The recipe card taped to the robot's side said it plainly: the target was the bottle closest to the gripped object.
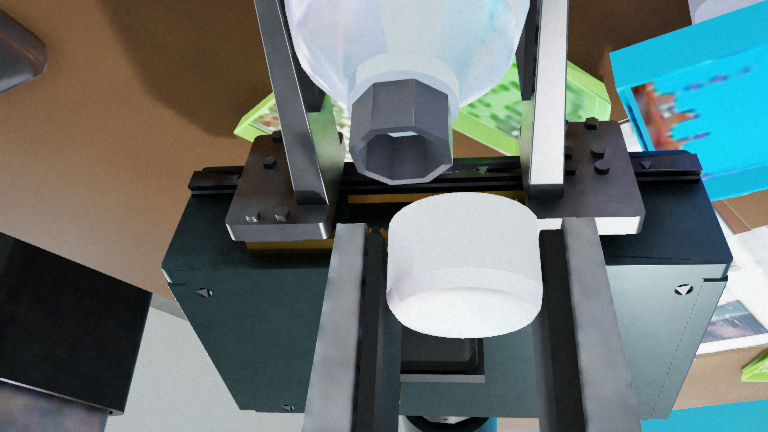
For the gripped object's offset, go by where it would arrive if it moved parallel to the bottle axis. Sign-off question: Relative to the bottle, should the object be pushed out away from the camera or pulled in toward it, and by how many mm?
Out away from the camera, 1.5 mm
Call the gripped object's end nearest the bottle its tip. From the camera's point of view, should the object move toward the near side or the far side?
Toward the far side.
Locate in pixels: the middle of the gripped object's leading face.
(462, 231)
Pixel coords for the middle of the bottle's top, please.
(401, 157)
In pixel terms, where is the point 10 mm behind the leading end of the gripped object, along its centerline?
(464, 294)
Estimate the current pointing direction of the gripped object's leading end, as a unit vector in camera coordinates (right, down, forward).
[0.04, -0.87, 0.50]
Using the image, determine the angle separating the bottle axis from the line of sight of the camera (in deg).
55 degrees
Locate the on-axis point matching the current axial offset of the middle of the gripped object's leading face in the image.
(398, 235)
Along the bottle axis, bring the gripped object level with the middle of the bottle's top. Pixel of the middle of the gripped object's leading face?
(461, 152)
